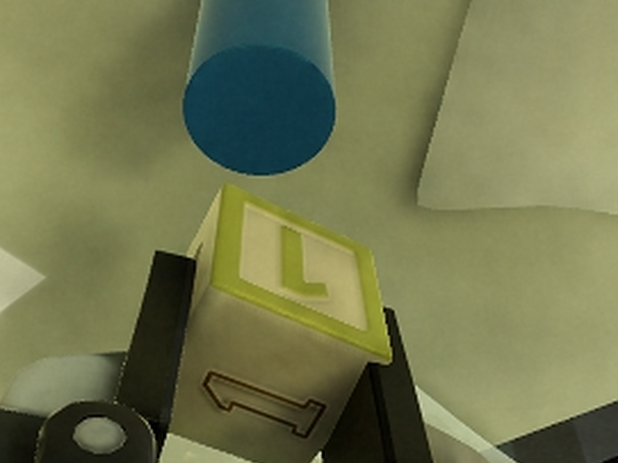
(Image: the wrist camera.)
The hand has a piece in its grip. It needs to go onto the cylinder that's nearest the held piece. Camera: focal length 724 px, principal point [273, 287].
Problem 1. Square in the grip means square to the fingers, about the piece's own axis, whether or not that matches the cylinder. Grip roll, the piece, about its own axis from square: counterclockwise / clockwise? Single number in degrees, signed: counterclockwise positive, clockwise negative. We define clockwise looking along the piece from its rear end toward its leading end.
-10

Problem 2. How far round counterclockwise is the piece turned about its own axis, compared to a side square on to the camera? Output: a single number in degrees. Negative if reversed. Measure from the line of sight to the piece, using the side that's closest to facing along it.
-24

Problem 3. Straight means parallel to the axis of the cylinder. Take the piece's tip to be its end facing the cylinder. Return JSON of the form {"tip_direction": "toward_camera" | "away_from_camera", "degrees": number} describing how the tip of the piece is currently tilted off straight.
{"tip_direction": "away_from_camera", "degrees": 10}

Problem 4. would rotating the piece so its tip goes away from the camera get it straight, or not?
no

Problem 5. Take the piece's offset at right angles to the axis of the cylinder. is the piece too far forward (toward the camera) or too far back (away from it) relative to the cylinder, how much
too far back, 18.5 mm

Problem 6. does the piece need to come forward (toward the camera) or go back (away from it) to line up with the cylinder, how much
forward, 18.5 mm

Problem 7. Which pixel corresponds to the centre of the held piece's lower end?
[262, 277]

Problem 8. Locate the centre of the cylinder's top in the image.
[259, 116]

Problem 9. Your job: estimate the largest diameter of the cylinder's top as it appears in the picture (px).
153

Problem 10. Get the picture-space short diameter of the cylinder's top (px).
130

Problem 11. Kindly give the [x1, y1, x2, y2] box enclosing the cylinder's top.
[183, 45, 336, 176]

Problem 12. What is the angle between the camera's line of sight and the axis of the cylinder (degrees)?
34

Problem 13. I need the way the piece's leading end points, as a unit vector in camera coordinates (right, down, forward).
[0.01, -0.59, 0.80]

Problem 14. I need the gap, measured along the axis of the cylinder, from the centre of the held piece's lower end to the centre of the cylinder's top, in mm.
24.1

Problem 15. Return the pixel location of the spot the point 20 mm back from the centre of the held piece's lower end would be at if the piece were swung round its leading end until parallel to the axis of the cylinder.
[259, 365]

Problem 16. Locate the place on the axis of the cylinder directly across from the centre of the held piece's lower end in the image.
[255, 199]

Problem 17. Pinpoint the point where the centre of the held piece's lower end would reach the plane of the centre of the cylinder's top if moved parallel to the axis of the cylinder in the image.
[265, 193]
